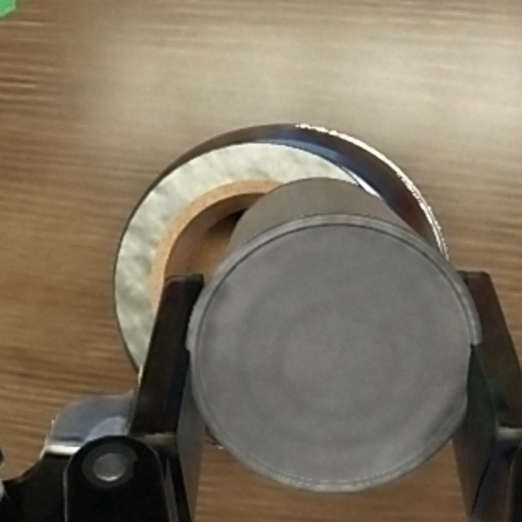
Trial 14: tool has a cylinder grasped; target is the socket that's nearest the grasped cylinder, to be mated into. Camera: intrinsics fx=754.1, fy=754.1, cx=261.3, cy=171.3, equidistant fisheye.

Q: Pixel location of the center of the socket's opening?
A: [256, 286]
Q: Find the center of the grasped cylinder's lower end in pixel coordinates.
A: [319, 271]
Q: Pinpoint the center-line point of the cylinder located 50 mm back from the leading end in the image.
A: [330, 335]
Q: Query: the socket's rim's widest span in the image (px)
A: 189 px
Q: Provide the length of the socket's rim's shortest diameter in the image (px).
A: 187 px
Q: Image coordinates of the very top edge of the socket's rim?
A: [256, 192]
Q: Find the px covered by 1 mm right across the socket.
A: 4.3
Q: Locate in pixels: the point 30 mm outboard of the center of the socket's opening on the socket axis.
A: [241, 282]
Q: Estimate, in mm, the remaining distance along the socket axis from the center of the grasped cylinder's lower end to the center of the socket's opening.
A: Can't tell exactly when looking along the axis: about 0 to 12 mm. A side view would settle it.
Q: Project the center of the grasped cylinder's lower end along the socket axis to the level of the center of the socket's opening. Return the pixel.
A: [319, 273]
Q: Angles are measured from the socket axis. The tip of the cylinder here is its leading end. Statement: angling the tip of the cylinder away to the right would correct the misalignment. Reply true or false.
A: true
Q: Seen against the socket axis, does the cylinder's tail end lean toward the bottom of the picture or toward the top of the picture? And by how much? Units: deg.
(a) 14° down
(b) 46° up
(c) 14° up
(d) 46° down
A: a
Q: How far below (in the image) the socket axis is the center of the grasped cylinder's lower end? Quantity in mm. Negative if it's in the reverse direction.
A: -3.0
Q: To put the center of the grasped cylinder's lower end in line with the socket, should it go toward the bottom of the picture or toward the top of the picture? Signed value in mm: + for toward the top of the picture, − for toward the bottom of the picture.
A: -3.0
